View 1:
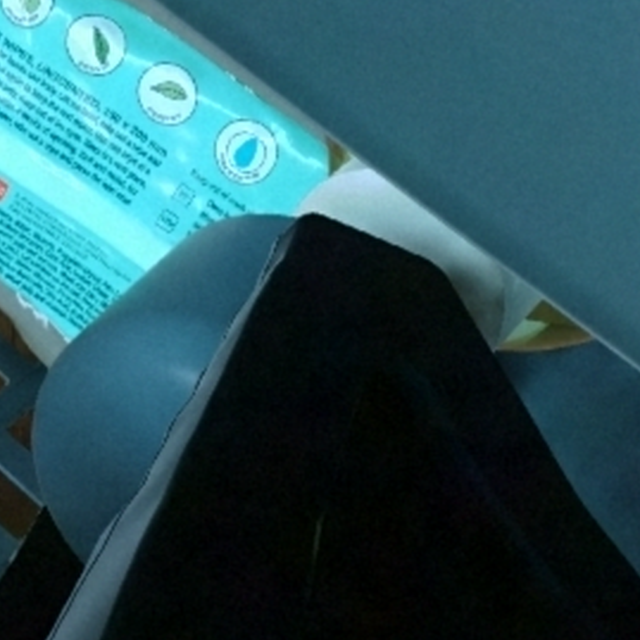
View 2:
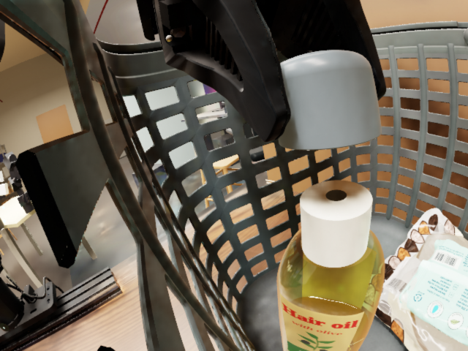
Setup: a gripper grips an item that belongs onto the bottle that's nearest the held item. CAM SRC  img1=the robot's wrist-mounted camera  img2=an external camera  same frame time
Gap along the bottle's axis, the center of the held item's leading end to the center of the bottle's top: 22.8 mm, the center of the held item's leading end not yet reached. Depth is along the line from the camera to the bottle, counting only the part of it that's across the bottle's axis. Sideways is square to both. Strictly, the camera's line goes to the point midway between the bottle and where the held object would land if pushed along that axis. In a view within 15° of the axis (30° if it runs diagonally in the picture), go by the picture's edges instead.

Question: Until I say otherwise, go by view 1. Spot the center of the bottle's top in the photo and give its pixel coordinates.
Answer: (384, 289)

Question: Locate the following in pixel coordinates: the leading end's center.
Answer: (296, 371)

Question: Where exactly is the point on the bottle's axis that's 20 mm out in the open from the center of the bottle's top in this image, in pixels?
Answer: (300, 367)

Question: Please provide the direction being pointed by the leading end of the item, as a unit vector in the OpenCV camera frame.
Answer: [0.42, -0.46, 0.78]

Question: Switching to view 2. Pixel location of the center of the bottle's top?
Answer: (336, 195)

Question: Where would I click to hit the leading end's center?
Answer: (330, 135)

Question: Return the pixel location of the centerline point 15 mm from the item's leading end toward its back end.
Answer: (322, 88)

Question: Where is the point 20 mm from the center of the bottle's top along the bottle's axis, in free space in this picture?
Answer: (334, 142)

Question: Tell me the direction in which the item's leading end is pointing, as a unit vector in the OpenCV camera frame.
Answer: [0.24, 0.92, 0.31]

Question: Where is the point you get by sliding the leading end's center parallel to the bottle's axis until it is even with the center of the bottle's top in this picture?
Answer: (332, 196)

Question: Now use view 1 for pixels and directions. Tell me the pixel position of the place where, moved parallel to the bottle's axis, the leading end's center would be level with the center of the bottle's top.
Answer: (393, 281)

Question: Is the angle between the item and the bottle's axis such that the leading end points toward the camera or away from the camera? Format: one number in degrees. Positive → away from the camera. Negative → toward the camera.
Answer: 0

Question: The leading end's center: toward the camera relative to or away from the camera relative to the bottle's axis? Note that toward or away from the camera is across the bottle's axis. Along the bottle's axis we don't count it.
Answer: Toward

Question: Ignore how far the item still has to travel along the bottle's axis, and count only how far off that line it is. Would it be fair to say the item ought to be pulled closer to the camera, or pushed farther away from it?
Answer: pushed
